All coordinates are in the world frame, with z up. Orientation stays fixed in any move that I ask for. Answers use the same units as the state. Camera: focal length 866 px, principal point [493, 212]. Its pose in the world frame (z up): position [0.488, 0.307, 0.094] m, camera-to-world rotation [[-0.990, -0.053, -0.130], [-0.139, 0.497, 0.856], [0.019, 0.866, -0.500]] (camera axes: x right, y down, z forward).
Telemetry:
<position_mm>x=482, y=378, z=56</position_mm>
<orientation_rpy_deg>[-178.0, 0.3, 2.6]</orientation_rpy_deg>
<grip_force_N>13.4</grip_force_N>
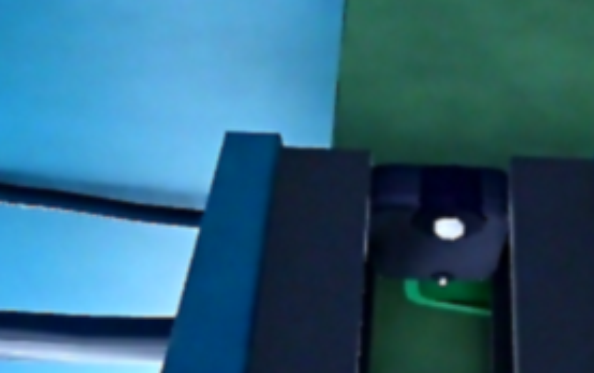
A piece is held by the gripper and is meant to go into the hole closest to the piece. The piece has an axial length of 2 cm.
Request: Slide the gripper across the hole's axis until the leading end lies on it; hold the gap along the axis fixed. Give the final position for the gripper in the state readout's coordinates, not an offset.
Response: x=476, y=378, z=56
